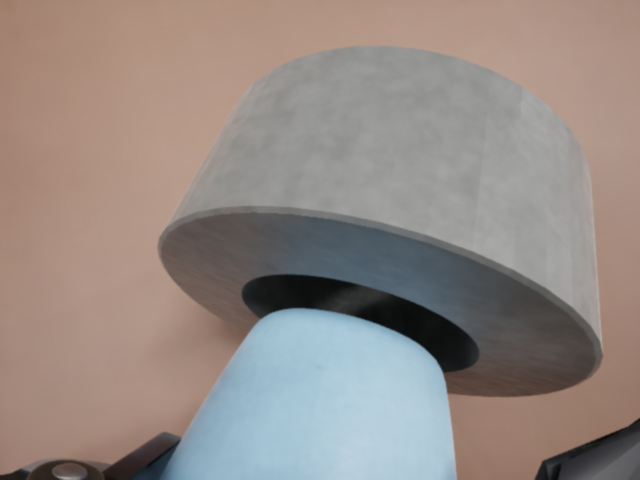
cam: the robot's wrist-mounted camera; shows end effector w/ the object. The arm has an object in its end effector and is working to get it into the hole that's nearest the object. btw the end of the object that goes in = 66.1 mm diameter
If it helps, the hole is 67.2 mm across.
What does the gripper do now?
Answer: Shift the object 4.4 mm toward the viewer. Then slide it straight in.
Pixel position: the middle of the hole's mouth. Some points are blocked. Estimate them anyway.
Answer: (352, 331)
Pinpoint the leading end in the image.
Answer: (349, 340)
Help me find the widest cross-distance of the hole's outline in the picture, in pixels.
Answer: 246 px
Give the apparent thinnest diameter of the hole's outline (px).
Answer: 74 px
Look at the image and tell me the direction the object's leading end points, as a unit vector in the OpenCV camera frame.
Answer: [0.28, -0.83, 0.48]
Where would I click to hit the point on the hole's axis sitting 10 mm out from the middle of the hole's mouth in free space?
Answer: (344, 366)
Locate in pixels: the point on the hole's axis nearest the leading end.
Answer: (351, 336)
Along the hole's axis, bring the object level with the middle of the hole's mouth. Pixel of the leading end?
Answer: (350, 335)
